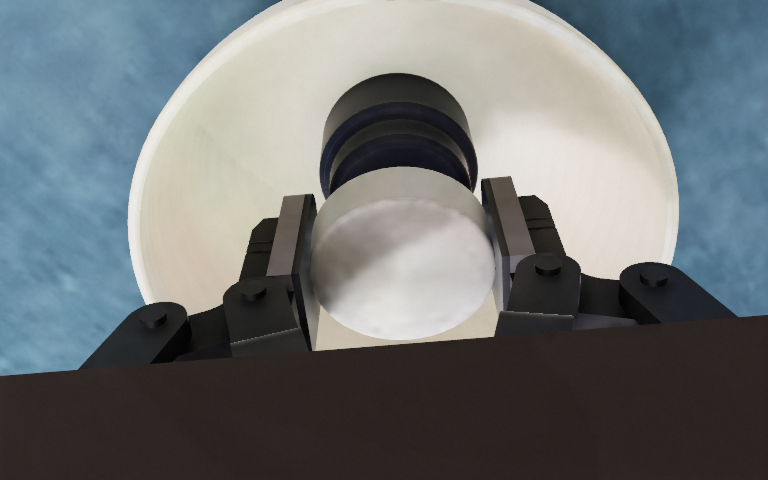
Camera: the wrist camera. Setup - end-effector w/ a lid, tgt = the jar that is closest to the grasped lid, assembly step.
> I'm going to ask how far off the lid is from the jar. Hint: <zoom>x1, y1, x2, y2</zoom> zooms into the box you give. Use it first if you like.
<zoom>250, 90, 550, 390</zoom>
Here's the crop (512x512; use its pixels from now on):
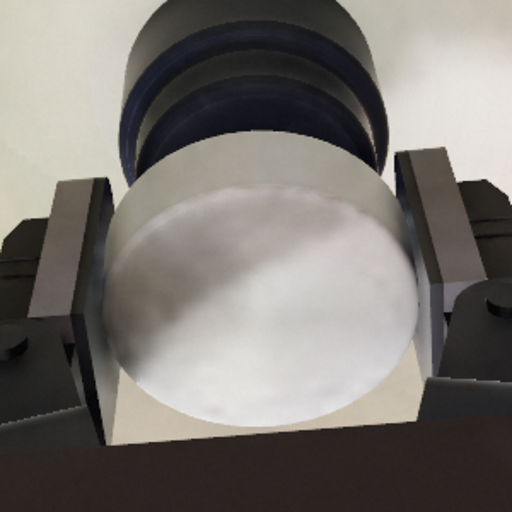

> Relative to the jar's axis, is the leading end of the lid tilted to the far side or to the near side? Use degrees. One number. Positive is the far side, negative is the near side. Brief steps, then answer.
Leading end at x=257, y=254
10 mm back along its center line: x=260, y=304
If it were straight, that would be at x=260, y=298
The difference has a component of 5.4 px to the far side
At about 6.42 px/mm, that's 5.4 / 6.42 = 0.8 mm
Its tail end leans asin(0.8 / 10) = 5° that way, so its leading end points to the near side
So: -5
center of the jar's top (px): x=257, y=191
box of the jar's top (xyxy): [136, 85, 377, 289]
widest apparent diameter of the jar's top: 242 px
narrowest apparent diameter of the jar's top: 203 px
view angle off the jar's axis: 32°

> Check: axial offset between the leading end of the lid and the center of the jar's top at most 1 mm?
no
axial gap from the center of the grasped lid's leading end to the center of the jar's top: 15.3 mm
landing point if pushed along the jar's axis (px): x=253, y=193
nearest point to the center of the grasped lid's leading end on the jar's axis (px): x=262, y=252
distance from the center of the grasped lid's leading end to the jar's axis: 0.6 mm
